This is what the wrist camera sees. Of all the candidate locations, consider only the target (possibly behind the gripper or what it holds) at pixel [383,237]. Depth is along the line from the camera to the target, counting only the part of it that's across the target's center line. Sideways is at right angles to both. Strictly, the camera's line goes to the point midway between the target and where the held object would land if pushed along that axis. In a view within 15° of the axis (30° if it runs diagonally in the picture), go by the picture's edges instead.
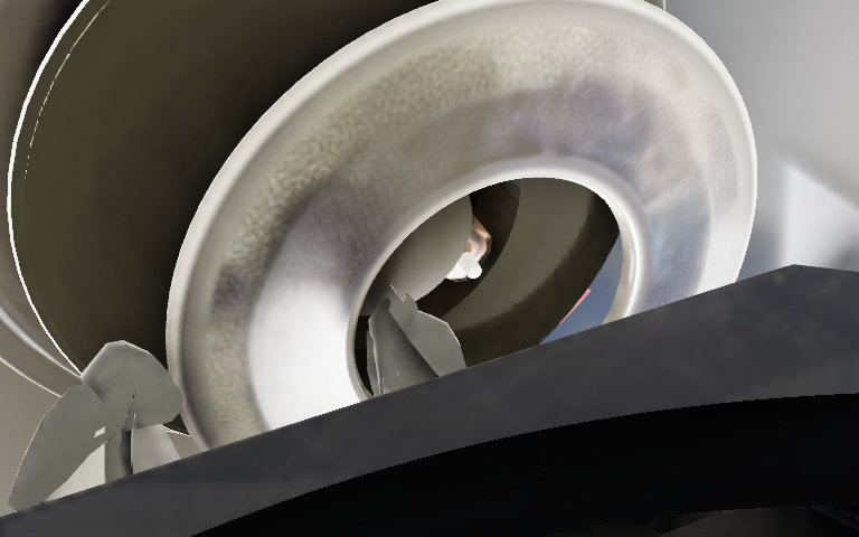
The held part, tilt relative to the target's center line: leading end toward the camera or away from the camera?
Away
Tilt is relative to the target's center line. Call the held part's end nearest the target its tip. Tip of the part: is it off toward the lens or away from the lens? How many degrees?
Away from the lens, 1.7°
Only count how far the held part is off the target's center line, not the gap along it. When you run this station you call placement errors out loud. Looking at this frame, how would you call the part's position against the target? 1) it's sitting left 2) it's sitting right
2
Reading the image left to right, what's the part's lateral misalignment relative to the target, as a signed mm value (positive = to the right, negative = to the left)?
+11 mm
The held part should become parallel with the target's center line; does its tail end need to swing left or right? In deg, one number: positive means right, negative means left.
-1.4
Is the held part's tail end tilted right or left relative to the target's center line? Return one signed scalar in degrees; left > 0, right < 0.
-1.4
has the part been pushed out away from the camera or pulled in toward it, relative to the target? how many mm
pushed out away from the camera, 26 mm
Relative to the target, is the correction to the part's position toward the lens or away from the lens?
Toward the lens
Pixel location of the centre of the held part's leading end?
(493, 306)
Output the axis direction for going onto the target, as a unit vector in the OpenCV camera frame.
[-0.37, -0.56, 0.75]
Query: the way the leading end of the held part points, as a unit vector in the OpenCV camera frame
[-0.38, -0.52, 0.76]
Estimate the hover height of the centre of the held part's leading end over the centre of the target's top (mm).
9 mm
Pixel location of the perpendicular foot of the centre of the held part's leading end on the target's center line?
(397, 261)
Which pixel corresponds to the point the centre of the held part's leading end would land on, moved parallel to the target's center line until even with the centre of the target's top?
(476, 283)
